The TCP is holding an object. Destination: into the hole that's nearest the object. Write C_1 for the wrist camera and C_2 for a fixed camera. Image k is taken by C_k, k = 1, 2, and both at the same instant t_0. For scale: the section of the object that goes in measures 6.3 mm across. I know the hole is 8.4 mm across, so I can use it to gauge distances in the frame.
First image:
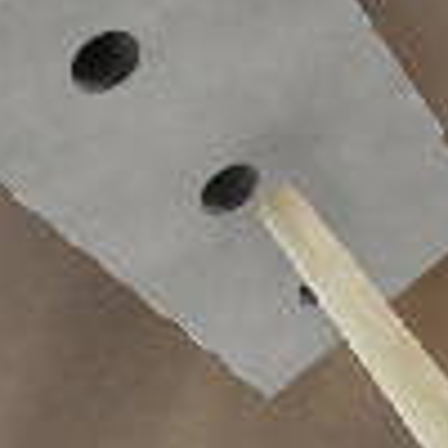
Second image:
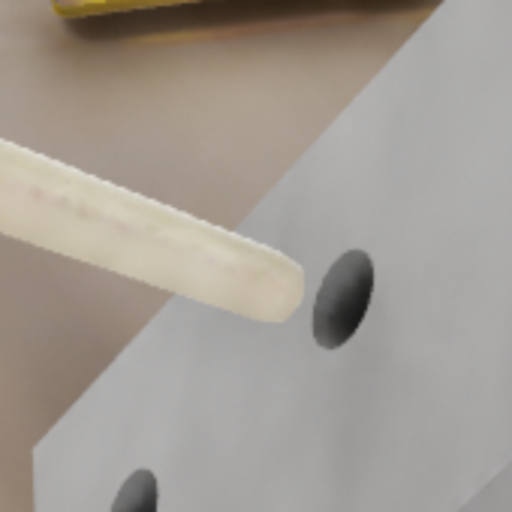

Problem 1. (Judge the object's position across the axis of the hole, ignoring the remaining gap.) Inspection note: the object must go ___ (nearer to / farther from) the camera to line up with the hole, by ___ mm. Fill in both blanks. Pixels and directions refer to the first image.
Farther from, 2.4 mm
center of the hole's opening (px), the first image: [229, 189]
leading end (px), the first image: [272, 195]
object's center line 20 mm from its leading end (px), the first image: [356, 308]
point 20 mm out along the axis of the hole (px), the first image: [310, 297]
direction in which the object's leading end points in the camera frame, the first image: [-0.54, -0.74, 0.40]
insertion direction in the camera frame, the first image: [-0.54, -0.73, 0.41]
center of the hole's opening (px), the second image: [342, 299]
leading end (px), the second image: [295, 296]
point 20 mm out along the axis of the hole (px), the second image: [127, 217]
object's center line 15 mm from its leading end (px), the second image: [128, 233]
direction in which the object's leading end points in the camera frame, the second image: [0.82, 0.34, 0.46]
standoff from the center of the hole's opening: 0.64 cm
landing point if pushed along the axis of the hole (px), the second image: [363, 321]
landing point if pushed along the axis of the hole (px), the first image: [246, 161]
